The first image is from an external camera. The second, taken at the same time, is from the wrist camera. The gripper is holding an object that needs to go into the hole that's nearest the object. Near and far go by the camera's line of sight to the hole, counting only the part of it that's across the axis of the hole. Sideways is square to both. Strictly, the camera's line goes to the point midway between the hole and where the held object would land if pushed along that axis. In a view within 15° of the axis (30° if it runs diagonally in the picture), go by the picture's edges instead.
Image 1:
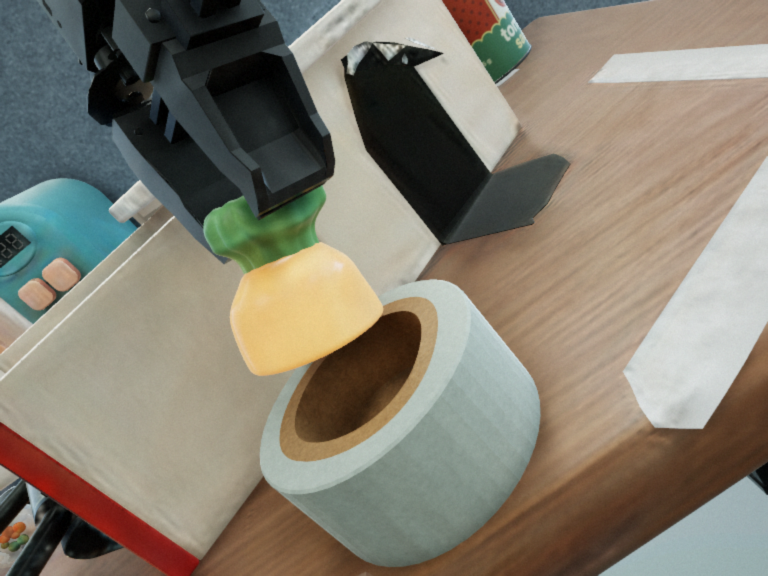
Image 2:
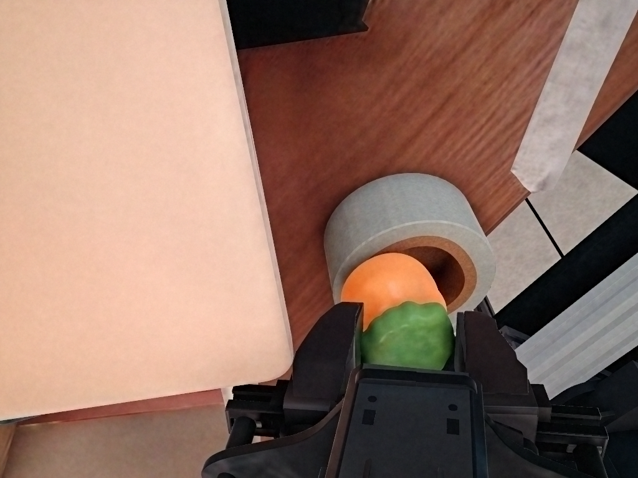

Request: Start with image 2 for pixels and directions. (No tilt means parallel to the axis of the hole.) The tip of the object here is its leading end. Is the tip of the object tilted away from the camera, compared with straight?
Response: Yes
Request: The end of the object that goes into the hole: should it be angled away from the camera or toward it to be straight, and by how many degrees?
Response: Toward the camera, 21°
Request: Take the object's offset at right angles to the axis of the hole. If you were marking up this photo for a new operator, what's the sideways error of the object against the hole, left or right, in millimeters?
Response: Left, 10.8 mm
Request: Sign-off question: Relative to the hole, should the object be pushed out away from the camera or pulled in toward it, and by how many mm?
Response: Out away from the camera, 6.1 mm
